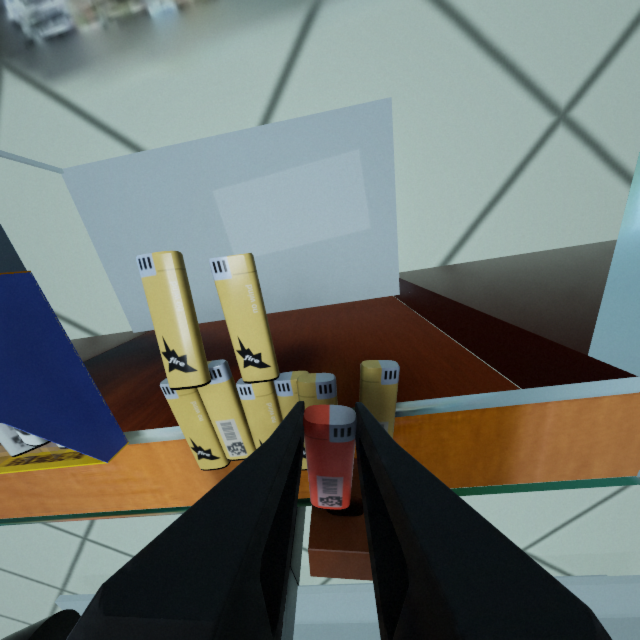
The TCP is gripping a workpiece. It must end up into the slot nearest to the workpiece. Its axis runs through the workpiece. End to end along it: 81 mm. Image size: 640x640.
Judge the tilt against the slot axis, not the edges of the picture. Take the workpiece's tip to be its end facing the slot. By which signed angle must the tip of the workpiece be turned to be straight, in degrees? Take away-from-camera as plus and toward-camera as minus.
-10°

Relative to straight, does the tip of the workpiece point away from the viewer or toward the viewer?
away

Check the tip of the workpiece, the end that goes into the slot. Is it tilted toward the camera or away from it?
Away from it

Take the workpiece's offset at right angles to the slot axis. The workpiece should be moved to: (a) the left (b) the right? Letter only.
b

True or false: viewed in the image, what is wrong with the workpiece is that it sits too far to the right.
False

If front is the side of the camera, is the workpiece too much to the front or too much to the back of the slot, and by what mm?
Too much to the front, 3.0 mm.

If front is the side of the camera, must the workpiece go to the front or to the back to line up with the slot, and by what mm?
To the back, 3.0 mm.

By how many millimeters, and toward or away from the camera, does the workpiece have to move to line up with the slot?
3.0 mm away from the camera.
